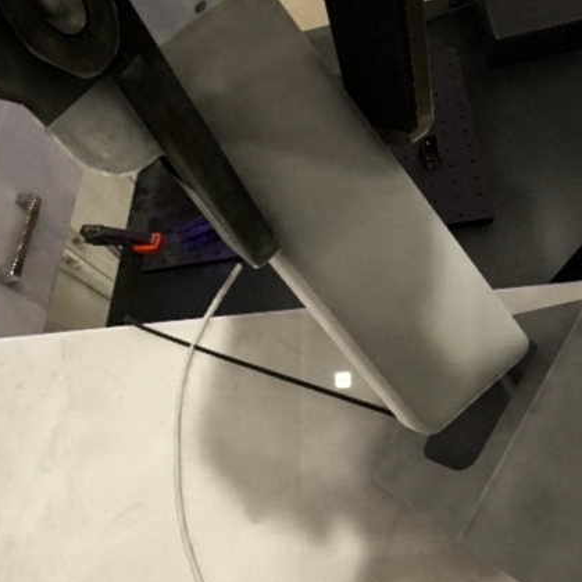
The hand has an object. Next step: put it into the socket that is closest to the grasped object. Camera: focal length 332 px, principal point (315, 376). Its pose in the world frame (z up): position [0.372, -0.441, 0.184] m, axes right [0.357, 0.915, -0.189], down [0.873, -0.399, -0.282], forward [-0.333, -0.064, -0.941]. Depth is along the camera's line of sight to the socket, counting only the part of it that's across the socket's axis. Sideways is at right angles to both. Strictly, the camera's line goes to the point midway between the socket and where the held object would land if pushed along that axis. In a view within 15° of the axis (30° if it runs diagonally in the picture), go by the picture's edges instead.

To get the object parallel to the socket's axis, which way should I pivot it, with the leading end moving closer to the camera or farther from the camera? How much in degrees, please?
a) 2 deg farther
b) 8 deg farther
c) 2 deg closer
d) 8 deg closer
b

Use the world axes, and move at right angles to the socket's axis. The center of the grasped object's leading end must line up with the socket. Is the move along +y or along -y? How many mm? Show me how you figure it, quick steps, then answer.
Move down in the image ≈ 0.8 mm, along [0.38, -0.87, -0.32]
Move farther from the camera ≈ 1.7 mm, along [-0.59, 0.04, -0.81]
y: 0.8 × -0.87 + 1.7 × 0.04 = -0.6 mm
=> -y, 0.6 mm

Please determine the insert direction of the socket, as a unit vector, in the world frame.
[0.71, 0.50, -0.49]

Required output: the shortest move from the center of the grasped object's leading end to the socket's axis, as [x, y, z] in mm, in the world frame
[-0.7, -0.6, -1.6]

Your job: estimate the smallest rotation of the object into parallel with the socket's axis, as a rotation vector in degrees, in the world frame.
[5, 6, 13]

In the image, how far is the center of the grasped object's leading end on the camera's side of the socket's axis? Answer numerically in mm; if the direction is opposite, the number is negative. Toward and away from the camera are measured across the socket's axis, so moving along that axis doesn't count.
1.7

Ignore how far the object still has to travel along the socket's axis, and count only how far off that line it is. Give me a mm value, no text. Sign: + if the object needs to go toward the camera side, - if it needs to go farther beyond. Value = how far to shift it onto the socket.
-1.7

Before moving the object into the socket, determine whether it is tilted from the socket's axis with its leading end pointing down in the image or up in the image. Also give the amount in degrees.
down, 13 deg

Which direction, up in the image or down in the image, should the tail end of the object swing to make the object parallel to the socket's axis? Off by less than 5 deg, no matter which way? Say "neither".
down

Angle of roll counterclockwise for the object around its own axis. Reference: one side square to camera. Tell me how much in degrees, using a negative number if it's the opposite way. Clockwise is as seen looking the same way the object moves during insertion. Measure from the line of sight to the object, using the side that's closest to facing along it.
22

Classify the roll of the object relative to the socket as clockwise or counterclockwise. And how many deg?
clockwise, 7 deg

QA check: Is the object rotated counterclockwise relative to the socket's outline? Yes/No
No

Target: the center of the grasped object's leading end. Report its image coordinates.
(468, 392)

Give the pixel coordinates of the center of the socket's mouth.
(476, 401)

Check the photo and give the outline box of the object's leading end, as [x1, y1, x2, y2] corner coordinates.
[409, 350, 536, 441]

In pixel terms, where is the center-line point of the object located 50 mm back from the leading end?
(360, 254)

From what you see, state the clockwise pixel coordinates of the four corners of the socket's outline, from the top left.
(482, 345), (544, 337), (467, 476), (418, 455)

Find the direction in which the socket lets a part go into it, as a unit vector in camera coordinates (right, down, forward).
[0.80, 0.56, 0.19]

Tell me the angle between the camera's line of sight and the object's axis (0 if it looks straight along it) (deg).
66 deg

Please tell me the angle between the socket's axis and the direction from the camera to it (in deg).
56 deg

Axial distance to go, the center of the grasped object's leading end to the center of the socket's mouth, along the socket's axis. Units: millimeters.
5.2 mm

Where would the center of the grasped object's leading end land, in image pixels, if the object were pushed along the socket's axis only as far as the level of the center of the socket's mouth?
(480, 401)
